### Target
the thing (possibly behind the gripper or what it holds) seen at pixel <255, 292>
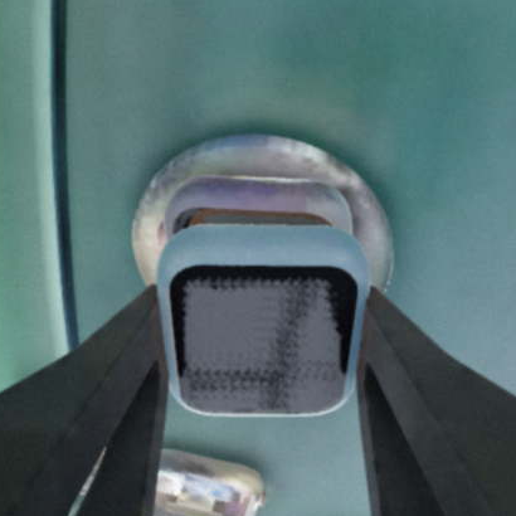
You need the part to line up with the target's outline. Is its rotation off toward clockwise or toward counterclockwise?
It's off toward clockwise.
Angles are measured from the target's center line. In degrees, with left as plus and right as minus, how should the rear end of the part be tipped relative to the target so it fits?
+8°
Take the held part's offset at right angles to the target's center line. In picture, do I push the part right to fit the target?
No
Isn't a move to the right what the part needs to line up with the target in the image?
No
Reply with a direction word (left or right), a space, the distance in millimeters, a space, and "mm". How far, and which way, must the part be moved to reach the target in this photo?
left 2.2 mm
